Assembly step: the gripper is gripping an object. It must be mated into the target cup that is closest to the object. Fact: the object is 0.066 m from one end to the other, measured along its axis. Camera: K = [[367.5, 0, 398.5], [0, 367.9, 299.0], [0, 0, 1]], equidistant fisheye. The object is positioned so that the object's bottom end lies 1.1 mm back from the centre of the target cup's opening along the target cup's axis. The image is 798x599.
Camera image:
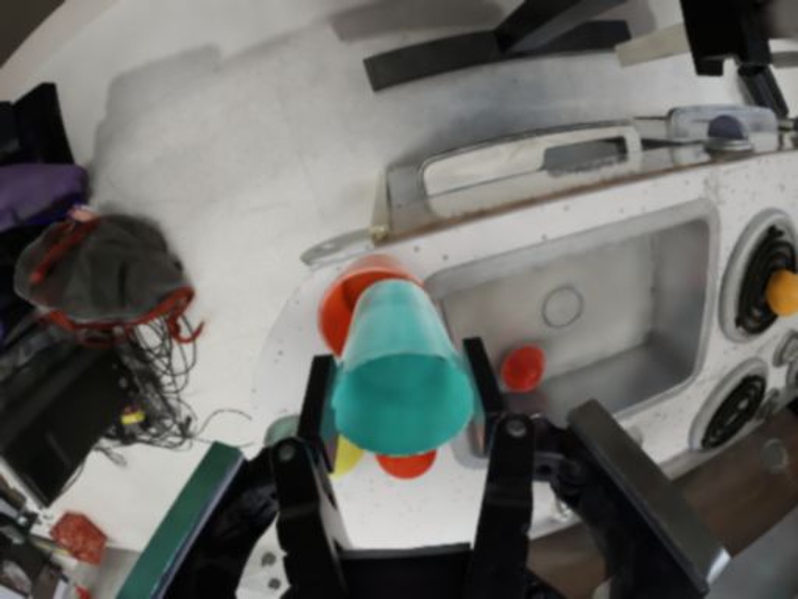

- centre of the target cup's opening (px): [376, 323]
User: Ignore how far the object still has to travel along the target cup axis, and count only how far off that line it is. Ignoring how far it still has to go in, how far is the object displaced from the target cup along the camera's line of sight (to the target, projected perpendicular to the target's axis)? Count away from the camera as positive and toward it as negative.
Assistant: -6.0 mm
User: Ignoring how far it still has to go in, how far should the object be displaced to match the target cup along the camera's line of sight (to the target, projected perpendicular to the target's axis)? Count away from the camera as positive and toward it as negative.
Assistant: +6.0 mm
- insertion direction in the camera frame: [-0.04, -0.41, 0.91]
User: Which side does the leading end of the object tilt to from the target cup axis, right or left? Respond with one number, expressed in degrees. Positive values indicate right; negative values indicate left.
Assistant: -1
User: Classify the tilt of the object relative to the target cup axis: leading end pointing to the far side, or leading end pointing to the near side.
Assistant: near side
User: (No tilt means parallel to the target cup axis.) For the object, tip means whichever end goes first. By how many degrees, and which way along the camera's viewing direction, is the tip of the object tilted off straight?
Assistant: 2° toward the camera
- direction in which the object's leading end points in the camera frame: [-0.06, -0.45, 0.89]
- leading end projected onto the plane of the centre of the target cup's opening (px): [393, 312]
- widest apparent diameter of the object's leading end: 77 px
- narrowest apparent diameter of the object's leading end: 67 px
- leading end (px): [393, 313]
